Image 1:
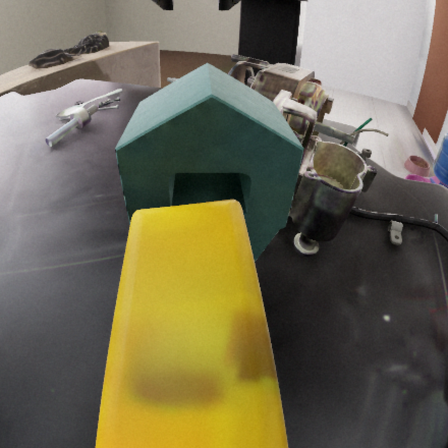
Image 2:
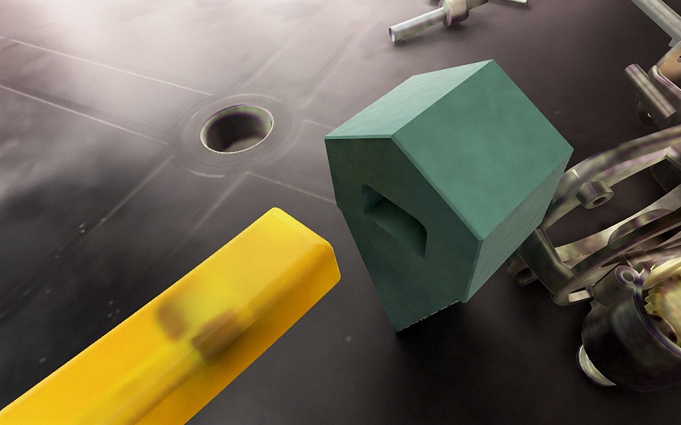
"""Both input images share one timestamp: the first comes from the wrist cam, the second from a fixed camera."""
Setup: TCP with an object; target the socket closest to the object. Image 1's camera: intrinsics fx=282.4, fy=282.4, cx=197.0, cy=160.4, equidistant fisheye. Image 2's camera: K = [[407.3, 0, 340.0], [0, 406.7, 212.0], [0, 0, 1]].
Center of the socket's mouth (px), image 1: (209, 194)
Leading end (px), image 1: (189, 223)
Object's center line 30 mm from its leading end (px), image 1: (185, 376)
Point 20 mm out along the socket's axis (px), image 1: (212, 248)
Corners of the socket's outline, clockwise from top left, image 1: (167, 172), (252, 172), (247, 213), (170, 213)
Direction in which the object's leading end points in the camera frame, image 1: [0.00, -0.51, 0.86]
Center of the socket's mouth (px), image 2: (392, 219)
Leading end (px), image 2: (310, 238)
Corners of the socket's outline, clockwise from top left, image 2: (360, 179), (427, 226), (424, 259), (364, 214)
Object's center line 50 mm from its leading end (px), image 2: (109, 396)
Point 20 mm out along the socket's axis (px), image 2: (337, 266)
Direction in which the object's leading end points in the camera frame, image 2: [0.73, -0.57, 0.37]
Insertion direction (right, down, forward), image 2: [0.73, -0.58, 0.36]
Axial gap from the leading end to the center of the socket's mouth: 22.6 mm
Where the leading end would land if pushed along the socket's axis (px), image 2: (377, 184)
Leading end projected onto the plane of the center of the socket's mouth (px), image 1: (192, 163)

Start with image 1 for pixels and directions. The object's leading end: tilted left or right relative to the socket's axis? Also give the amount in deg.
0 deg

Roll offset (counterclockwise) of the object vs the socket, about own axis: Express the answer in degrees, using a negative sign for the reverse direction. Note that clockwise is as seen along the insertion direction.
6

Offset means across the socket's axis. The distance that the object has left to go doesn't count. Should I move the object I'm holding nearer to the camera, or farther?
I should move it farther.

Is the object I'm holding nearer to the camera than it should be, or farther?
It's nearer than it should be.

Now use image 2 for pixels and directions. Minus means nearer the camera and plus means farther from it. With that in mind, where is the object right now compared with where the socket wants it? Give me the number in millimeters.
-6.4 mm

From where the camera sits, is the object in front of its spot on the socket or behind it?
in front

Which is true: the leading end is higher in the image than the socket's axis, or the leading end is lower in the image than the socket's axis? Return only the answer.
Higher
